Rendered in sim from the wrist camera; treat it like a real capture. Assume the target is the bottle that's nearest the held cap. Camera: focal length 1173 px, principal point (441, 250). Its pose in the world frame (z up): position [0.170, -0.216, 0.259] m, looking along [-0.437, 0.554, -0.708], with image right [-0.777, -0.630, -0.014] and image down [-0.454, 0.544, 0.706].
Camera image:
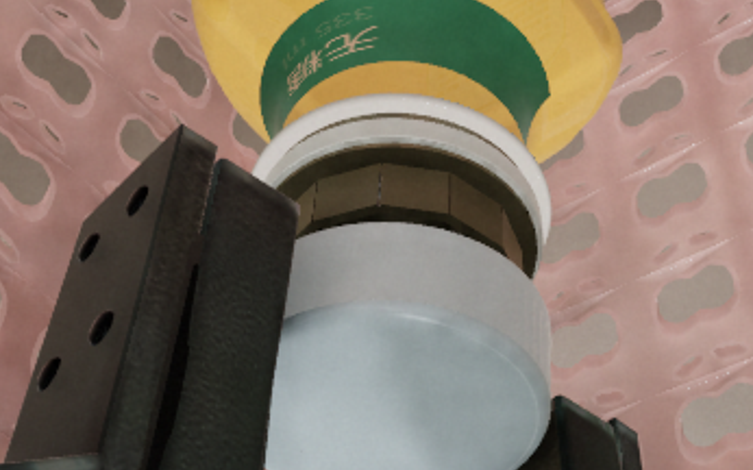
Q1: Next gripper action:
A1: Move the held cap 3 mm away from the viewer. Then guide it straight on.
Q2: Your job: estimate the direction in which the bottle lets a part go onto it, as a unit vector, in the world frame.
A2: [0.00, 0.00, -1.00]
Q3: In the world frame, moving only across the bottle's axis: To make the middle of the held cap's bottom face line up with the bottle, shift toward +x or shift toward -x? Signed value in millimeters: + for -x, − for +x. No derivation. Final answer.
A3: 2
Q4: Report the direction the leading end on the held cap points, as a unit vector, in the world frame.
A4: [0.01, 0.00, -1.00]
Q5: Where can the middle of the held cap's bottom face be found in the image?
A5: (391, 334)
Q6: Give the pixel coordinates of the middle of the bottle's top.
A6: (394, 299)
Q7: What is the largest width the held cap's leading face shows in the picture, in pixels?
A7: 319 px
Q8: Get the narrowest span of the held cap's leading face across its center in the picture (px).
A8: 208 px
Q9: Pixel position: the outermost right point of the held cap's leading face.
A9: (549, 343)
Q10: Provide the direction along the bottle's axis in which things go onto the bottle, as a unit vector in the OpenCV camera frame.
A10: [0.01, -0.71, 0.71]
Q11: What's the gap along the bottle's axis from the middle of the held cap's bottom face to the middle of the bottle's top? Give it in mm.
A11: 9 mm
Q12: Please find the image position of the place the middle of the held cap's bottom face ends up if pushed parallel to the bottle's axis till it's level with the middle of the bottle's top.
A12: (394, 282)
